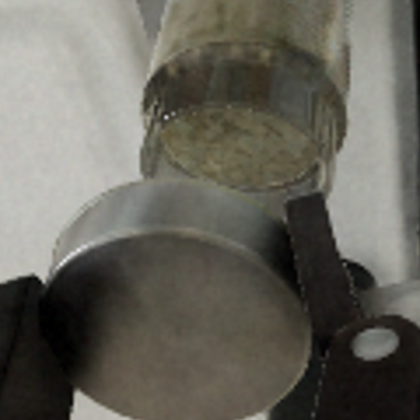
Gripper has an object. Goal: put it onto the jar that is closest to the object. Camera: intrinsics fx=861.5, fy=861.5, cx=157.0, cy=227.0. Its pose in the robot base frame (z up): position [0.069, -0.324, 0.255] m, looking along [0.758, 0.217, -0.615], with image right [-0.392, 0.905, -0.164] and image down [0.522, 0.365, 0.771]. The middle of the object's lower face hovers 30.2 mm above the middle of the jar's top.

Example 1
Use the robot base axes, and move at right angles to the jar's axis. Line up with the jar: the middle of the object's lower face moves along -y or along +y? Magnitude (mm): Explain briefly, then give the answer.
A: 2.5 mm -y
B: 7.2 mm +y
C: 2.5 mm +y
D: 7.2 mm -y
Move right ≈ 6.5 mm, along [-0.35, 0.94, 0.00]
Move to the far side ≈ 3.1 mm, along [0.94, 0.35, 0.00]
y: 6.5 × 0.94 + 3.1 × 0.35 = 7.2 mm
Answer: B

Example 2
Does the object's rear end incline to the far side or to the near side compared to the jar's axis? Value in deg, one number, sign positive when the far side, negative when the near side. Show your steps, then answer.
If it were straight, the object would be seen about 55° from end-on
It's seen about 41° from end-on
Its rear end leans 55 - 41 = 14° to the near side, so its leading end points to the far side
Answer: -14

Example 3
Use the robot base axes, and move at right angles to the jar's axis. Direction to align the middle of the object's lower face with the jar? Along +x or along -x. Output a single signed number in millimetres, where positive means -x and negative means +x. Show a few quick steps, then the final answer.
Move right ≈ 6.5 mm, along [-0.35, 0.94, 0.00]
Move to the far side ≈ 3.1 mm, along [0.94, 0.35, 0.00]
x: 6.5 × -0.35 + 3.1 × 0.94 = 0.6 mm
Answer: -0.6

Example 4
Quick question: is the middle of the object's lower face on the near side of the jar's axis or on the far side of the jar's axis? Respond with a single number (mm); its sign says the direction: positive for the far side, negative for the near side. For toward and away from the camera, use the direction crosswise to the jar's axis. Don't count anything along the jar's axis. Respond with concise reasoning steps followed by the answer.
Leading end at (181, 284), jar at (234, 174)
Gap along the axis ≈ 30.2 mm
Pushed straight on, it lands at (203, 158)
Its miss has a component of 10.8 px to the near side
Scale that way ≈ 3.47 px/mm
Offset = 10.8 / 3.47 = 3.1 mm
Answer: -3.1

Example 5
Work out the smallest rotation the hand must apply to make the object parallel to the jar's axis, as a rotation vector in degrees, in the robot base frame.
[-4, 13, 0]

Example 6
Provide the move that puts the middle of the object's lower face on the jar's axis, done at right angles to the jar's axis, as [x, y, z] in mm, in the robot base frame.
[0.7, 7.2, 0.0]
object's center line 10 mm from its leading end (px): (174, 324)
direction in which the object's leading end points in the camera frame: [0.14, -0.60, 0.79]
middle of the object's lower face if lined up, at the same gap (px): (216, 300)
